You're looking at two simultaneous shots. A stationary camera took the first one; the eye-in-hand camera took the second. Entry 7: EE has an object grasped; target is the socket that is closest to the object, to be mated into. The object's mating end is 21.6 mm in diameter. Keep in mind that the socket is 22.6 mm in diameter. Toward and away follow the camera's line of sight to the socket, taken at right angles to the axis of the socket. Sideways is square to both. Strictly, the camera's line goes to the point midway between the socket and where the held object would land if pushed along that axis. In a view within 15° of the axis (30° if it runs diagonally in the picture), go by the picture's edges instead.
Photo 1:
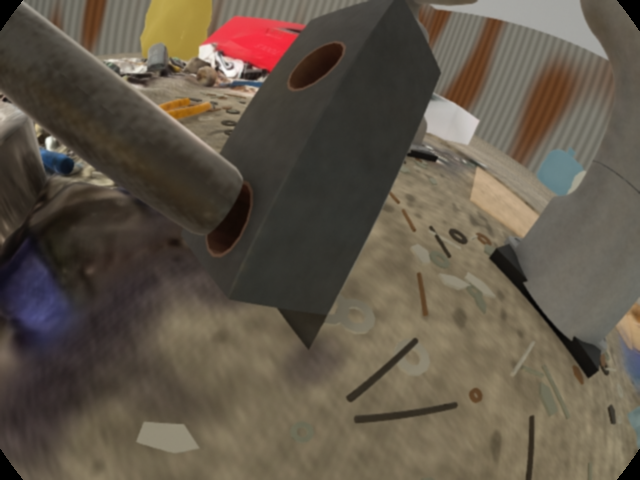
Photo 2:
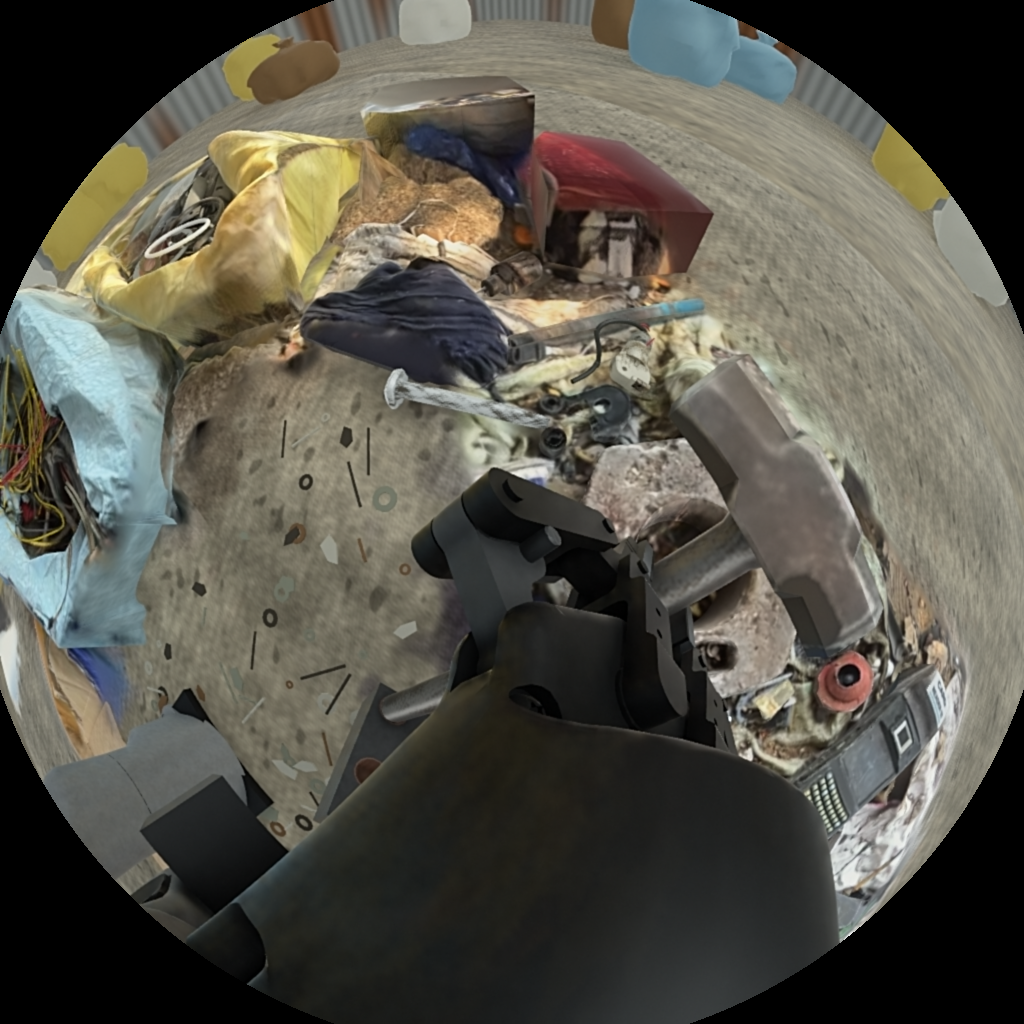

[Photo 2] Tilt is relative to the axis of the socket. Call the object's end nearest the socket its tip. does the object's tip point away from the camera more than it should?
yes
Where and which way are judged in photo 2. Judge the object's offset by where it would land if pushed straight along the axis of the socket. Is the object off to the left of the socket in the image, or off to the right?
It's off to the left.
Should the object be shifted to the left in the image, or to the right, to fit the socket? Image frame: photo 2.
It should be shifted to the right.
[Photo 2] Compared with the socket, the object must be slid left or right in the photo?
Right
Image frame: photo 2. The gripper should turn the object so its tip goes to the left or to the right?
So the tip goes to the right.
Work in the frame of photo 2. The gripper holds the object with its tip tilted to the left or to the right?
The tip is tilted to the left.
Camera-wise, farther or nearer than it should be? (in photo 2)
Nearer
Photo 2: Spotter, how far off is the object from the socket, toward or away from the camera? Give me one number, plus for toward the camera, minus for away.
+3.6 mm
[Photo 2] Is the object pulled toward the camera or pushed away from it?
pulled
